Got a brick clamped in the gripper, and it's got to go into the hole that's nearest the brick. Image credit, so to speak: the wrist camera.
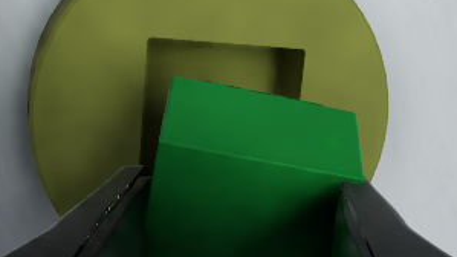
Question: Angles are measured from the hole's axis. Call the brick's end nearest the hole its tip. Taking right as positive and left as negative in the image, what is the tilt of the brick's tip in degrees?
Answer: 16°
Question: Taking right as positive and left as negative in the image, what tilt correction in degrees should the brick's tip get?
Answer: -16°
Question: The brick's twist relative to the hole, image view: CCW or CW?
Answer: CW
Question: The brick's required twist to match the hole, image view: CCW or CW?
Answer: CCW
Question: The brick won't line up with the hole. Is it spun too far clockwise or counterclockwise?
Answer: It's spun 4° too far clockwise.
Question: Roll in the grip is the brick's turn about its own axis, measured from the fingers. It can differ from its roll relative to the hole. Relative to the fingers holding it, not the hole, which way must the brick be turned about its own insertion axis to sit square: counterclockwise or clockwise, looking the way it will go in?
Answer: Counterclockwise
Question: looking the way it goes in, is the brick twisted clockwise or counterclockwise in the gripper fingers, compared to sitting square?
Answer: clockwise
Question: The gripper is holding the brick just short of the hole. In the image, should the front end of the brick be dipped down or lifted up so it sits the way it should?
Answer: down
